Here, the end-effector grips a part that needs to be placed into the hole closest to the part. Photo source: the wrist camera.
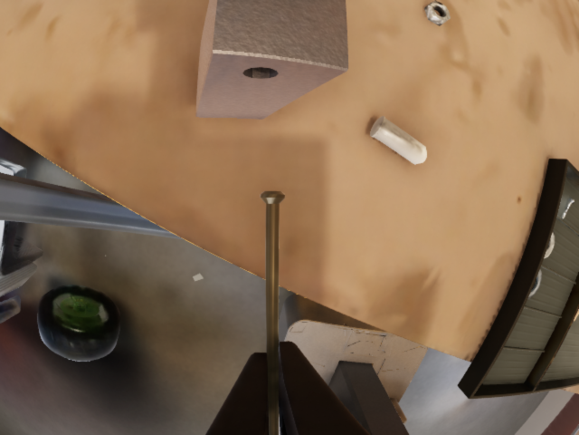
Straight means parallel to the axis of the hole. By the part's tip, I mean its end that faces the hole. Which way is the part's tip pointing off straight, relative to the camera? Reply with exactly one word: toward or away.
away
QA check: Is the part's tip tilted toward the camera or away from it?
The tip is tilted 6° away from the camera.
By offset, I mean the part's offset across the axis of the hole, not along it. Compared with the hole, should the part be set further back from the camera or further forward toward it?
Further back
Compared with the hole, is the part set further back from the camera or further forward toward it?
Further forward
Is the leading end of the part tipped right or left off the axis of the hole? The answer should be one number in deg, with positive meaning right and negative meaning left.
0
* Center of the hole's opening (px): (260, 73)
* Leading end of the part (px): (272, 191)
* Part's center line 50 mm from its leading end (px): (273, 411)
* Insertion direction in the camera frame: [0.01, -0.99, -0.16]
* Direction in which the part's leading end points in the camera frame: [0.01, -1.00, -0.05]
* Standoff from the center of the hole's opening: 24.1 mm
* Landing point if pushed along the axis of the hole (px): (274, 67)
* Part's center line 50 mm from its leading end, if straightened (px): (273, 397)
